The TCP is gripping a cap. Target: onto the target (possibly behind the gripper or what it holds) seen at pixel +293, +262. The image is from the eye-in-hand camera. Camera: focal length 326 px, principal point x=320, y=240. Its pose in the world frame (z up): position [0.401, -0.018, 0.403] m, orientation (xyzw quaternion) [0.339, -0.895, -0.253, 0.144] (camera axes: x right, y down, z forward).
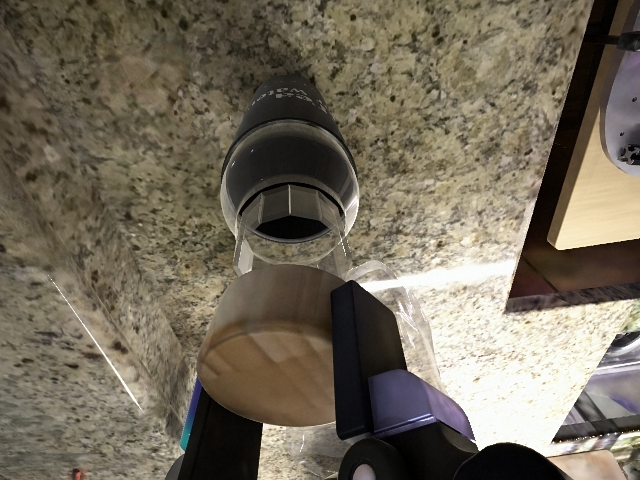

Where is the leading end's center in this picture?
x=294, y=320

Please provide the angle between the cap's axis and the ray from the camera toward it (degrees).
50

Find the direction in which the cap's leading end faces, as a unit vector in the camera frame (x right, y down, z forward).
[0.06, -0.58, 0.81]

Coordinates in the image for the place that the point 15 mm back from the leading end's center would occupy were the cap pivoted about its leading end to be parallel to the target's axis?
x=295, y=359

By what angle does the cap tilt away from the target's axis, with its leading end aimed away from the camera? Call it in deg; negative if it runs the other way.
-2

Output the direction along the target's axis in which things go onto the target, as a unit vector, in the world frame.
[0.00, 0.00, -1.00]

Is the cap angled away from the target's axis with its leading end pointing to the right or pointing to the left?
right

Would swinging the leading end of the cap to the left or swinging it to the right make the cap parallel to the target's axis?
left

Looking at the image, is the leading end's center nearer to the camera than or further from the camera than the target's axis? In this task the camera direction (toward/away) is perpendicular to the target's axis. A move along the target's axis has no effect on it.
further

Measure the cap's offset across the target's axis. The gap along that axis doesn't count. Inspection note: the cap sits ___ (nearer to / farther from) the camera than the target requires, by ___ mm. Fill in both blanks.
Farther from, 9 mm

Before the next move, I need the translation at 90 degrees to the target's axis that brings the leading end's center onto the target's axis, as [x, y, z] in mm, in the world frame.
[6.0, -6.9, 0.0]

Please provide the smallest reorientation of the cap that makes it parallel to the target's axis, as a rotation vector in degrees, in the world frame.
[7, -5, 0]
